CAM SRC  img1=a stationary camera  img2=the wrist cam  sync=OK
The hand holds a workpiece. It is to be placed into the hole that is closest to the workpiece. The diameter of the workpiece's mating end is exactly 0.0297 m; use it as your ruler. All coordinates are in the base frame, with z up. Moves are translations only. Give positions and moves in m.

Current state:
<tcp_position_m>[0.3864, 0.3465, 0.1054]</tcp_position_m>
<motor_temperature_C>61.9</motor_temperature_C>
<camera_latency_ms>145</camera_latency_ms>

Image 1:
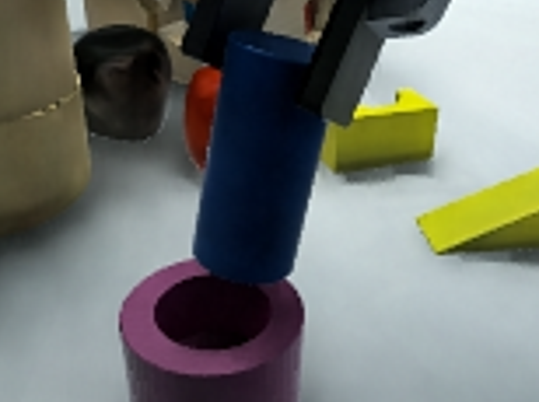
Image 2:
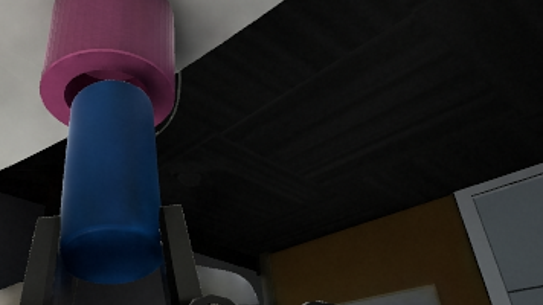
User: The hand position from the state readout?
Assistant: [0.3864, 0.3465, 0.1054]
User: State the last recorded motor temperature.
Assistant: 61.9 C
